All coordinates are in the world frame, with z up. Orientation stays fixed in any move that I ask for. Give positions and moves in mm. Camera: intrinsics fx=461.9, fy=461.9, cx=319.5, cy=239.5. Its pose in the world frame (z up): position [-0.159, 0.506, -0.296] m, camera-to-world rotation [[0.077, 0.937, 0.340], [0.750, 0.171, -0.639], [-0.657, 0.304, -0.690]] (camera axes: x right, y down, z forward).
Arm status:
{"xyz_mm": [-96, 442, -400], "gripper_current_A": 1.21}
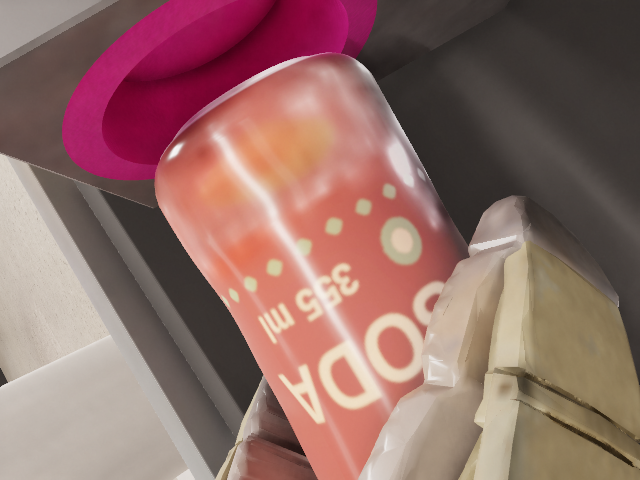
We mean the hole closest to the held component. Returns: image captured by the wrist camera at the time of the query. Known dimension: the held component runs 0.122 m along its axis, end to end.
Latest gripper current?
1.21 A
